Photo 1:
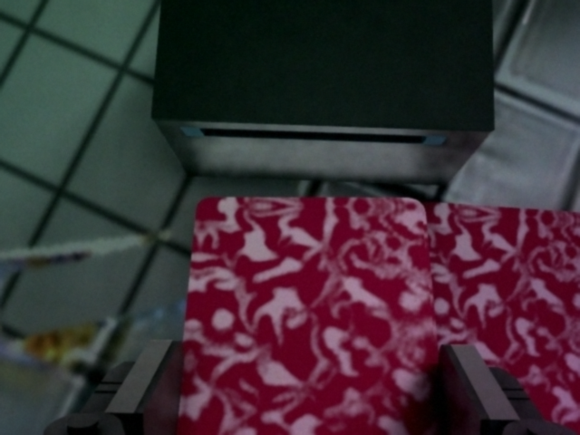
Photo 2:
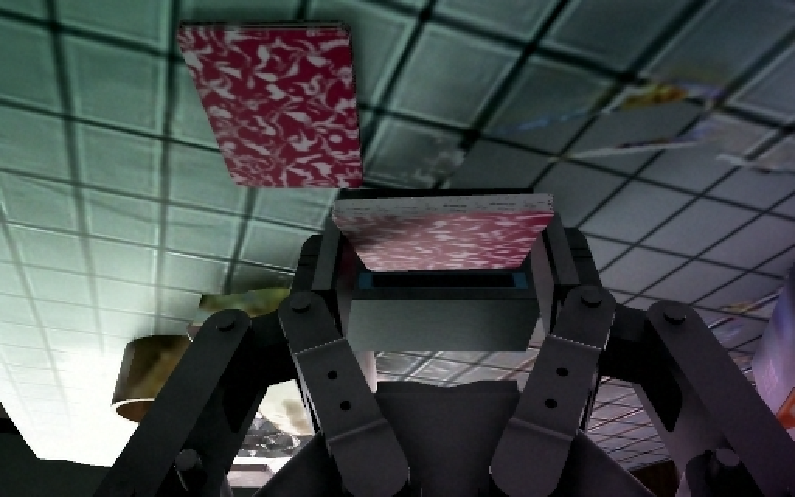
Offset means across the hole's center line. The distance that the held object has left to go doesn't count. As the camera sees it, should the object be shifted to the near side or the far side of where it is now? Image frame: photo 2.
the far side
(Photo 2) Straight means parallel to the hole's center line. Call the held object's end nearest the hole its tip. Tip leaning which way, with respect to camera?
Away from the camera.
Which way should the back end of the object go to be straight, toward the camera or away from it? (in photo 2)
Away from the camera, by 19°.
